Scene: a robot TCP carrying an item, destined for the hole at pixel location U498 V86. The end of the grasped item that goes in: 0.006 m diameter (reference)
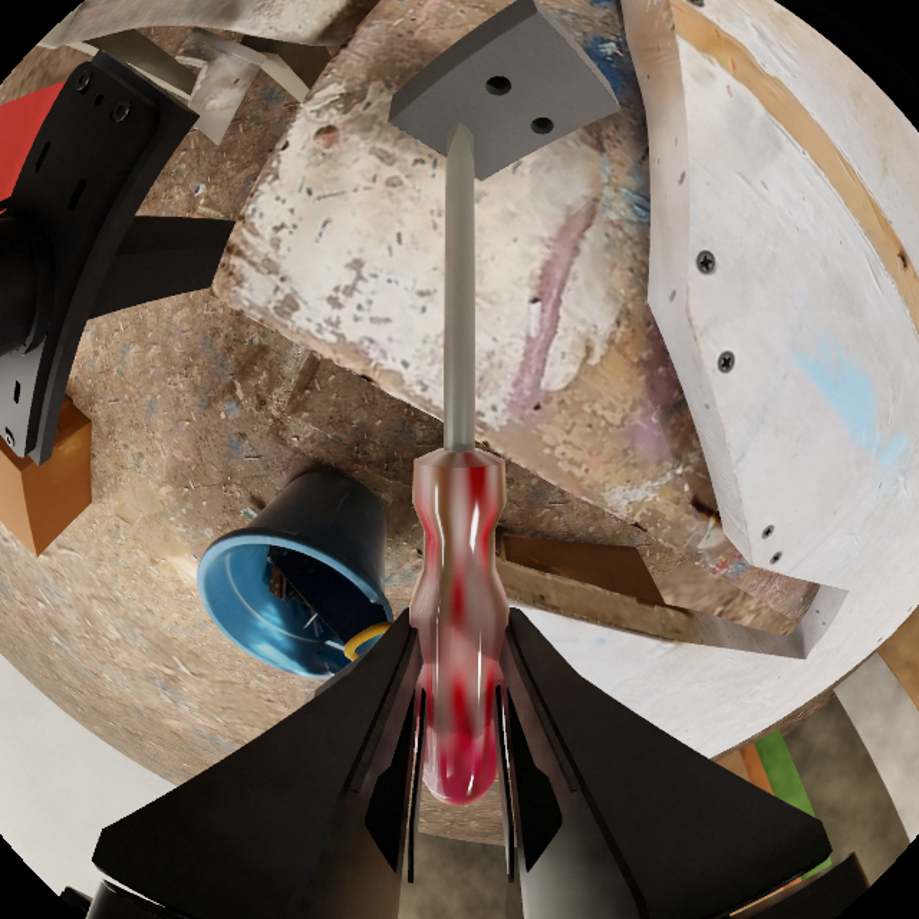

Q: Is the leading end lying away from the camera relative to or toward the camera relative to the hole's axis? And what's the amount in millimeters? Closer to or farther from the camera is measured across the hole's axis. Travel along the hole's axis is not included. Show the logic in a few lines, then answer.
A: Leading end at (460, 125), hole at (498, 86)
Gap along the axis ≈ 20.4 mm
Pushed straight in, it lands at (459, 82)
Its miss has a component of 5.4 px toward the camera
Scale that way ≈ 2.99 px/mm
Offset = 5.4 / 2.99 = 1.8 mm
=> Toward, 1.8 mm
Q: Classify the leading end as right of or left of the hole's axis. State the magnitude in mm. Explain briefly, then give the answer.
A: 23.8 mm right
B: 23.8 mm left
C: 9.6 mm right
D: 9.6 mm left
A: Leading end at (460, 125), hole at (498, 86)
Gap along the axis ≈ 20.4 mm
Pushed straight in, it lands at (459, 82)
Its miss has a component of 38.7 px left
Scale that way ≈ 4.02 px/mm
Offset = 38.7 / 4.02 = 9.6 mm
=> D
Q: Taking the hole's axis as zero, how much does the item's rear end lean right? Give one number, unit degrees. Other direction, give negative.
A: -2
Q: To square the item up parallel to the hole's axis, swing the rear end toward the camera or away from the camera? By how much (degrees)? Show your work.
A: If it were straight, the item would be seen about 37° from end-on
It's seen about 51° from end-on
Its rear end leans 51 - 37 = 14° away from the camera, so its leading end points toward the camera
=> Toward, 14°
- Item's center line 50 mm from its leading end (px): (459, 335)
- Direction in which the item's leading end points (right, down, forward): [0.00, -0.99, -0.14]
